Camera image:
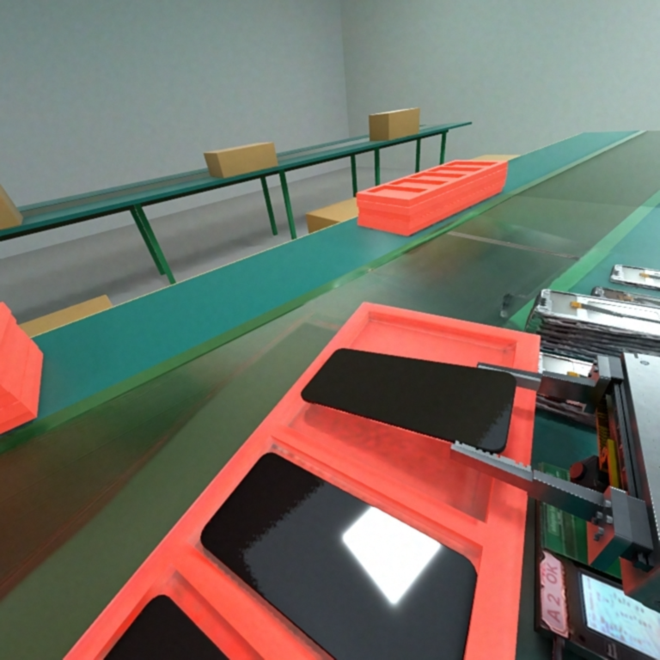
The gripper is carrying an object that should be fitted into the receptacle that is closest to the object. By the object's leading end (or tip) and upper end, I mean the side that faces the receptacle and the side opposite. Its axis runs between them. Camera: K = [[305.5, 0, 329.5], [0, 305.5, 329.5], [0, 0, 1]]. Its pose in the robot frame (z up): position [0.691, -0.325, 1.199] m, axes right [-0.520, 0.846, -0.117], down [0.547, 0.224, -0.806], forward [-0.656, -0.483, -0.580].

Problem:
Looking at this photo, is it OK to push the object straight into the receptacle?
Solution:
No. Tilt the object's upper end 9° right and 3° to the near side, pivoting on its leading end. Shift the object 9.8 mm left and 15.6 mm to the near side. Then slide it straight in.

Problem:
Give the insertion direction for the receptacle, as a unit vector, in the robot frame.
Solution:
[0.00, 0.00, -1.00]

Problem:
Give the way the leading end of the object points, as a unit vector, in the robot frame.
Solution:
[-0.01, 0.16, -0.99]

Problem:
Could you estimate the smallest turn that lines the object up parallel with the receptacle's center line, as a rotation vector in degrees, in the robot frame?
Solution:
[-9, -1, 0]

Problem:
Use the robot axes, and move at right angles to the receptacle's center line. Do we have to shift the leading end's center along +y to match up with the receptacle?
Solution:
no

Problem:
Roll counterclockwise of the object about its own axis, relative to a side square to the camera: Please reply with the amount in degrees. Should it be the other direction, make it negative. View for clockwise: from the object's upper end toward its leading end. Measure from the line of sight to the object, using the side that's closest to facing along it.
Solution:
-29
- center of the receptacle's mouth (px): (386, 420)
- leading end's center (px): (398, 391)
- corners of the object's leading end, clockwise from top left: (339, 351), (517, 379), (503, 460), (298, 401)
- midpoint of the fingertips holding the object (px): (466, 405)
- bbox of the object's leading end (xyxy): [298, 351, 517, 460]
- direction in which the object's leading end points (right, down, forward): [0.25, 0.83, 0.50]
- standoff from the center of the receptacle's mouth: 20.0 mm
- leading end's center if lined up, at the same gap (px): (386, 404)
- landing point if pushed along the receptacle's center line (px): (398, 406)
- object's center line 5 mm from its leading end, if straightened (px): (398, 387)
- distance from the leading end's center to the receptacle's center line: 18.5 mm
